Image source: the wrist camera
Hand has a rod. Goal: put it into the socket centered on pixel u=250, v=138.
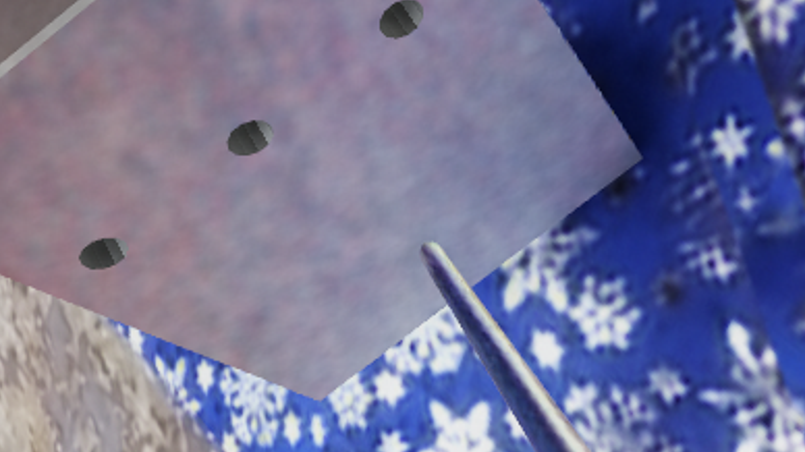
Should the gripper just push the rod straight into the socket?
No. Tilt the rod's back end 4.5° nearer to the camera, pivoting on its leading end. Shift the rod 10 mm to the left. Then slide it straight in.
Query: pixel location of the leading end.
[423, 242]
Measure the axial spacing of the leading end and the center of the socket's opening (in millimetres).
22
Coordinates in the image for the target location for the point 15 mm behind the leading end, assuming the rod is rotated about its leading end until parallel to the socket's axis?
[493, 353]
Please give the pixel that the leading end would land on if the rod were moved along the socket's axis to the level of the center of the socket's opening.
[329, 93]
